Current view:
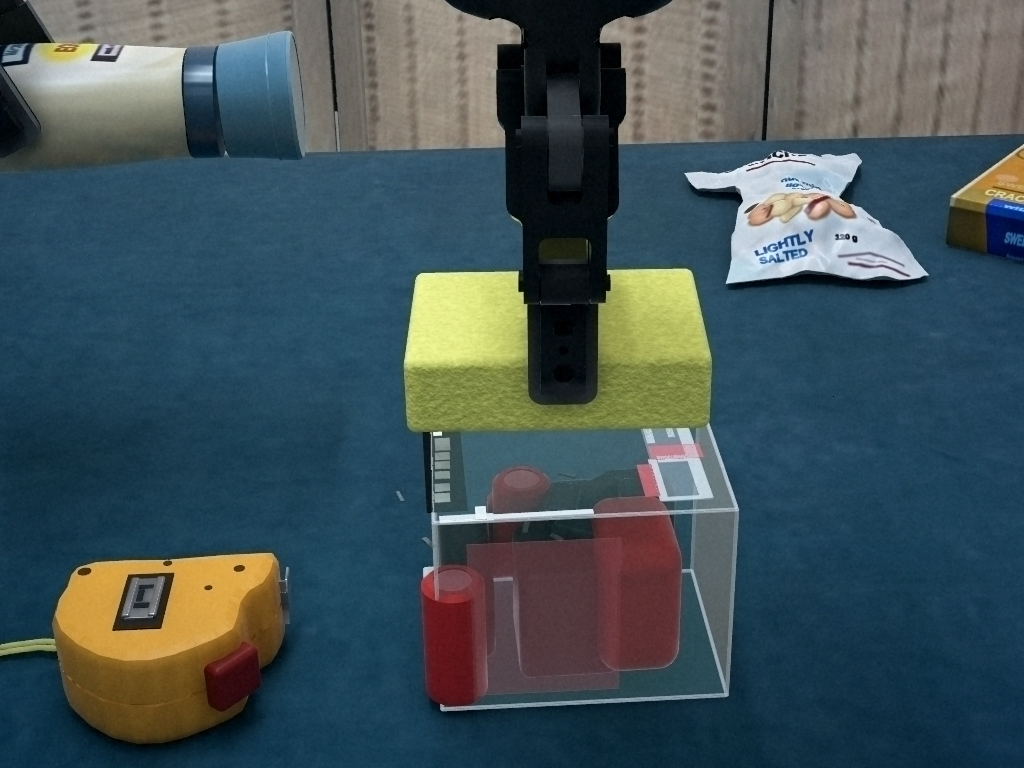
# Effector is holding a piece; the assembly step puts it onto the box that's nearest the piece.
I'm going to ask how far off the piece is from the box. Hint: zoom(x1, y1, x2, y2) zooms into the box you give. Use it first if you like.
zoom(260, 130, 870, 740)
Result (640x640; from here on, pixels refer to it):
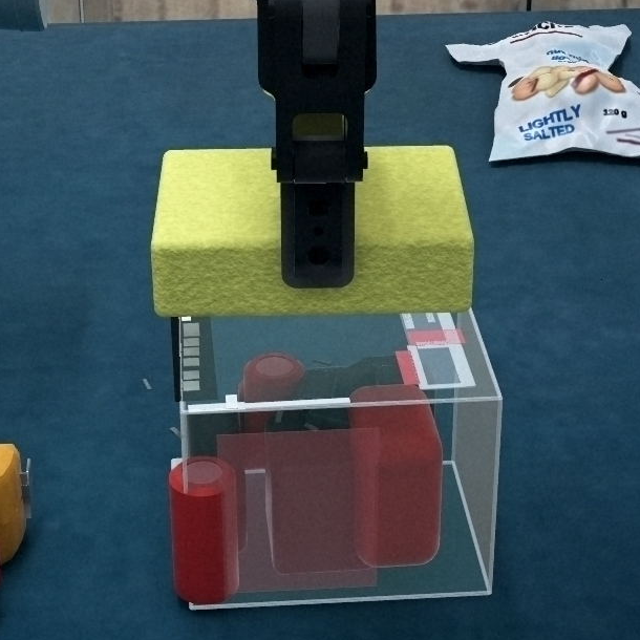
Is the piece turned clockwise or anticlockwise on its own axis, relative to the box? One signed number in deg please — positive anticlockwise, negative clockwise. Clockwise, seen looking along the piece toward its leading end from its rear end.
-4
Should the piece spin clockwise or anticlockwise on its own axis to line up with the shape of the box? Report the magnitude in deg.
Anticlockwise, 4°
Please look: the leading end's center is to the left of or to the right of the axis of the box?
Left
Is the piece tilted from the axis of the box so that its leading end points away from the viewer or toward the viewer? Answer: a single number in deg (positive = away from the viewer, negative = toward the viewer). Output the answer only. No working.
1
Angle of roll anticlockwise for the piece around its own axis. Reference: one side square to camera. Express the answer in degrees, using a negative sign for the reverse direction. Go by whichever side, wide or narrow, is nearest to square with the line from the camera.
1
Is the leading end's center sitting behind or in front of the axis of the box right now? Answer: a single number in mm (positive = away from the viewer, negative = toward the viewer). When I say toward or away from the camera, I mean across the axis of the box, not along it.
-0.9
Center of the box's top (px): (327, 340)
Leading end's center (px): (310, 264)
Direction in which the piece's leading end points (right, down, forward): [0.02, 0.88, 0.48]
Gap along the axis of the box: 29.3 mm
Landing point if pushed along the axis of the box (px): (311, 342)
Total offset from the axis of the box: 5.4 mm
